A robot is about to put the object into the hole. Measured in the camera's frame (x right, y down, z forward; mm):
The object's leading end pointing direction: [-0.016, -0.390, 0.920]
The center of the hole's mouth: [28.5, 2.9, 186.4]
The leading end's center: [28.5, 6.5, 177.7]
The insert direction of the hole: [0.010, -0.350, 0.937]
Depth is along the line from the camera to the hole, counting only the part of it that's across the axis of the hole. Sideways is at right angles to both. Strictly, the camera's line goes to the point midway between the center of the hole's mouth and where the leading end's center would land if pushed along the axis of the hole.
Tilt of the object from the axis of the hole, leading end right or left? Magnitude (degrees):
0 degrees

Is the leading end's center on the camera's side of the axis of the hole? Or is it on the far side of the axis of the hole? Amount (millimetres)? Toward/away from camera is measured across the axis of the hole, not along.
0 mm

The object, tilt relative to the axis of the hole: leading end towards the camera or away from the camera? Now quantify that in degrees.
towards, 3 degrees
